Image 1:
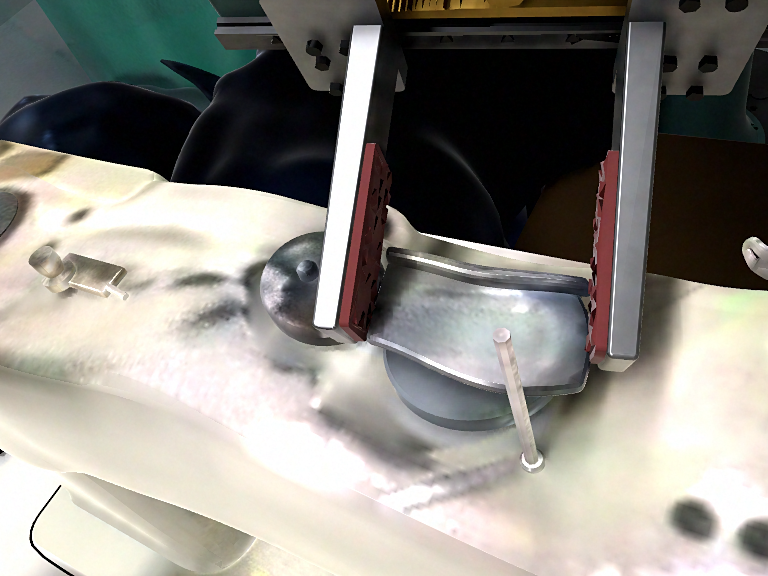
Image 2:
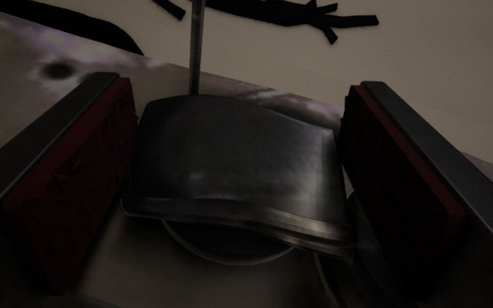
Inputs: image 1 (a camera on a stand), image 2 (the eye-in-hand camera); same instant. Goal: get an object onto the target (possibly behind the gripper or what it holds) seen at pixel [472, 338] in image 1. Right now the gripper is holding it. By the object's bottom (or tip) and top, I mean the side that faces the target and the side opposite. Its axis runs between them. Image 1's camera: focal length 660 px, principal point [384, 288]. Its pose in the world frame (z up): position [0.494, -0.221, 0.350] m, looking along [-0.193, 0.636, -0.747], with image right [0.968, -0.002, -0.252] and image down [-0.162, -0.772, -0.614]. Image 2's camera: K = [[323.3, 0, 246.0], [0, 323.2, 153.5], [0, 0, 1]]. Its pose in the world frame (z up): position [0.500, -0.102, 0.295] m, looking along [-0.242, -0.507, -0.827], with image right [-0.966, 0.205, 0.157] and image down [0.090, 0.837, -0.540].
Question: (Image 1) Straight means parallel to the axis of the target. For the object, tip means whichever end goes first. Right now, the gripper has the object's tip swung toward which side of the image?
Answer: Left

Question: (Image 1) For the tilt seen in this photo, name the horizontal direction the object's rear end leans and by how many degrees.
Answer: Right, 9°

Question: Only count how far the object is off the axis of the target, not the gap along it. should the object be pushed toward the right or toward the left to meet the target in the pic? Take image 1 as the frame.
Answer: toward the left

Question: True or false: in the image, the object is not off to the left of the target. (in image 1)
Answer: True

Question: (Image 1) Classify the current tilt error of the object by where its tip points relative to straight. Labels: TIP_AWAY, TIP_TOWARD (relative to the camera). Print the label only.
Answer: TIP_TOWARD

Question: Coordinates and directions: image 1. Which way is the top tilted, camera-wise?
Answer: Away from the camera.

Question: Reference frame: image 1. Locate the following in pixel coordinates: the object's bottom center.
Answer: [472, 325]

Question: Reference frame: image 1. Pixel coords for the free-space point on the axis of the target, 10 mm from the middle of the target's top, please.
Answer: [465, 312]

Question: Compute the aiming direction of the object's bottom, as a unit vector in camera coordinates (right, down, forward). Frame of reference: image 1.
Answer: [0.11, 0.71, 0.70]

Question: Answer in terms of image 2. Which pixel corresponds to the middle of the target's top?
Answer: [242, 174]

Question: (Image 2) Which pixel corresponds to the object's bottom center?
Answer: [242, 164]

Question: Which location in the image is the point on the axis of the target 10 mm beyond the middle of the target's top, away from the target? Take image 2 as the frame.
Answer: [249, 151]

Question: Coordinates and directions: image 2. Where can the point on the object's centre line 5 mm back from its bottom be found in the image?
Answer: [242, 155]

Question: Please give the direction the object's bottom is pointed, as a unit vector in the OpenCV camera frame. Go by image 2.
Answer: [-0.03, 0.43, 0.90]

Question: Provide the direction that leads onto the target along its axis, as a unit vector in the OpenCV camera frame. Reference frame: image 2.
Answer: [-0.16, 0.54, 0.83]

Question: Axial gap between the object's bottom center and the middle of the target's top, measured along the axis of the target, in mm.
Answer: 5 mm

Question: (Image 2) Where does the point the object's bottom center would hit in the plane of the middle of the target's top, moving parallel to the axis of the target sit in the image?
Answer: [239, 174]

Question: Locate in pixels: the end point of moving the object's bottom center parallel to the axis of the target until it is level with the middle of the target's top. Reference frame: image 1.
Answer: [476, 338]

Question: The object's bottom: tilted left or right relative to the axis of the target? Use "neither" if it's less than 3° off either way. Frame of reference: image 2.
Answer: Right

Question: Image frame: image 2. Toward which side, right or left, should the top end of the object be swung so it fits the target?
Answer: right
